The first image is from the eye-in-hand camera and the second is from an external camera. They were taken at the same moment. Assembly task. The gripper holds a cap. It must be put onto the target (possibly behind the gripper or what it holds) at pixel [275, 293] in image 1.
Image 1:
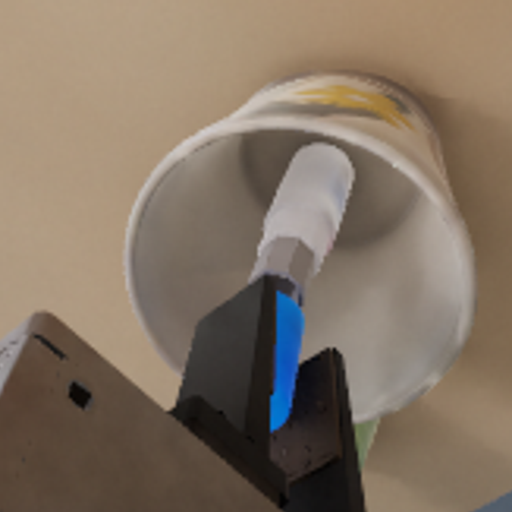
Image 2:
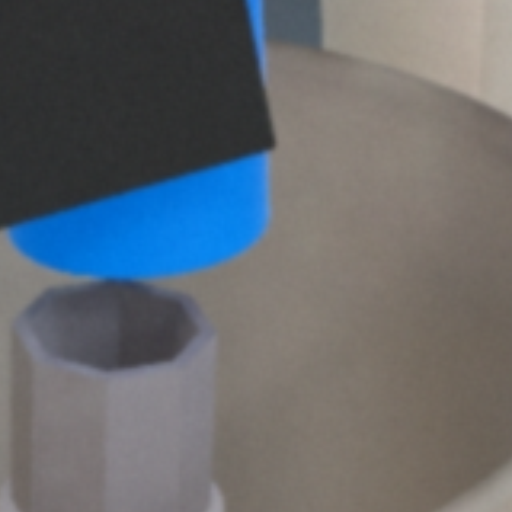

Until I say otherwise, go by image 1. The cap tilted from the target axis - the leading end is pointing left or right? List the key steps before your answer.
Leading end at (266, 319)
10 mm back along its center line: (261, 341)
If it were straight, that would be at (258, 340)
The difference has a component of 2.9 px right
At about 3.33 px/mm, that's 2.9 / 3.33 = 0.9 mm
Its rear end leans asin(0.9 / 10) = 5° that way, so its leading end points left
So: Left

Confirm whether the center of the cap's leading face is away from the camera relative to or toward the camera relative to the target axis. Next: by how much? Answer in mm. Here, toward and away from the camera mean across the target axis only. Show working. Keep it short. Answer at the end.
Image 1: leading end at (266, 319), target at (275, 293)
Image 2: leading end at (138, 222), target at (114, 326)
Let g be the gap along the axis, d the offset away from image 1's camera, and s the offset to the right in image 1
s ≈ 0.2 mm
In image 1 it looks 8.5 mm out along the axis: 0.63 g + 0.77 d = 8.5
In image 2 it looks 9.5 mm out along the axis: 0.87 g + 0.36 d + 0.34 s = 9.5
Solving: g = 9.5 mm, d = 3.3 mm
So: Away, 3.3 mm
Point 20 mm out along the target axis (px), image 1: (260, 333)
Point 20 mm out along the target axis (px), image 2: (117, 131)
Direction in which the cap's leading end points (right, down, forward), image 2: [0.04, 0.91, 0.42]
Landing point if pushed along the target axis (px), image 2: (136, 314)
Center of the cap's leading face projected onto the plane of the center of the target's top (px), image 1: (273, 301)

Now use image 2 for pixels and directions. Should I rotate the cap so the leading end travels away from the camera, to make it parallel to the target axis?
Yes

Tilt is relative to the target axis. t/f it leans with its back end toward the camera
false
